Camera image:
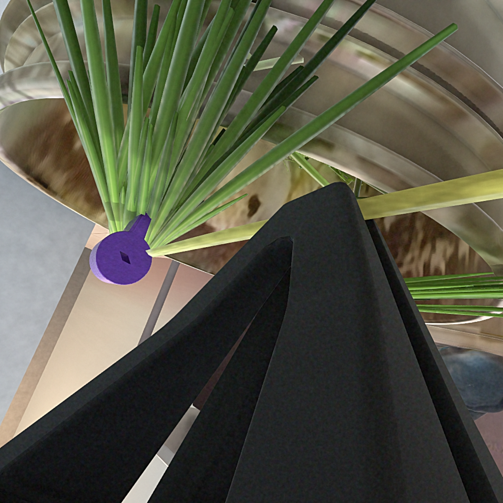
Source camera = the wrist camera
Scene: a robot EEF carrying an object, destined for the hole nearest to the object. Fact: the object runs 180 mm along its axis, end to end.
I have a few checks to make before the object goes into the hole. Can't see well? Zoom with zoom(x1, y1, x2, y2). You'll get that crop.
zoom(100, 200, 200, 300)
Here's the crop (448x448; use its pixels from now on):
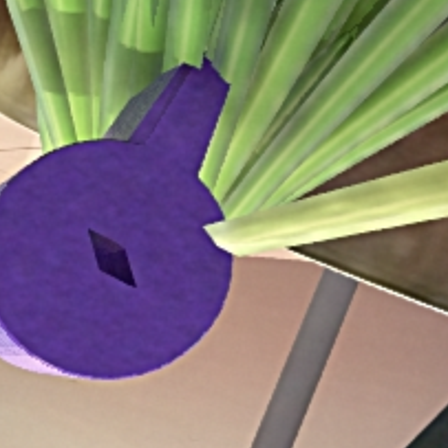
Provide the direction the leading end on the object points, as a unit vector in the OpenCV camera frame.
[-0.63, 0.08, 0.77]
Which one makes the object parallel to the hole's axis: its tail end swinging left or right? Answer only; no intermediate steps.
Left
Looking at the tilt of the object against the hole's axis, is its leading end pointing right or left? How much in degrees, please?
Left, 10°
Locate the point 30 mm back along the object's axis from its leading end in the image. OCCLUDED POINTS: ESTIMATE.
(387, 211)
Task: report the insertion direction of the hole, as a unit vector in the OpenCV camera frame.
[-0.48, 0.06, 0.87]
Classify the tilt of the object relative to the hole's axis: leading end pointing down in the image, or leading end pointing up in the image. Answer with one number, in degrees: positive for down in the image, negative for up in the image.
1
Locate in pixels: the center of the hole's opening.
(111, 258)
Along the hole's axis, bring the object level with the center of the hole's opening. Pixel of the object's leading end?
(143, 259)
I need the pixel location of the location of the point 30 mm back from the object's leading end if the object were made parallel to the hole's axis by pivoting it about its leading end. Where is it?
(318, 218)
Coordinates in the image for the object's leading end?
(217, 242)
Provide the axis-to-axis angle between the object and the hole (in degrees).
10°
